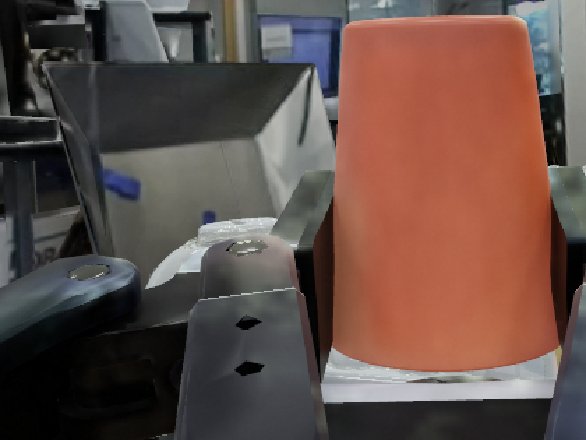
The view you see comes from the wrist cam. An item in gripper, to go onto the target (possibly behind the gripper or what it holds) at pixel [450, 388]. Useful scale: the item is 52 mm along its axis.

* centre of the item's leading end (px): (447, 332)
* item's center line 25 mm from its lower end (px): (441, 184)
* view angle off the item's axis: 72°
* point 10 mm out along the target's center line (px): (448, 329)
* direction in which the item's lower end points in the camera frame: [0.04, 1.00, 0.07]
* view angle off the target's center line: 72°
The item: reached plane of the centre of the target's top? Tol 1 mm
no
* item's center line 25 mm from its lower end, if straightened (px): (440, 183)
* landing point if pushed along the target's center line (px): (449, 392)
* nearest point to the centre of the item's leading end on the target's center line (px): (447, 328)
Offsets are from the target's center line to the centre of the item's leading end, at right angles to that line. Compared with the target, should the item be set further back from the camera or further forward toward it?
Further back
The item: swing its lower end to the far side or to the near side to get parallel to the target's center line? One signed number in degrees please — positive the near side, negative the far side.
3
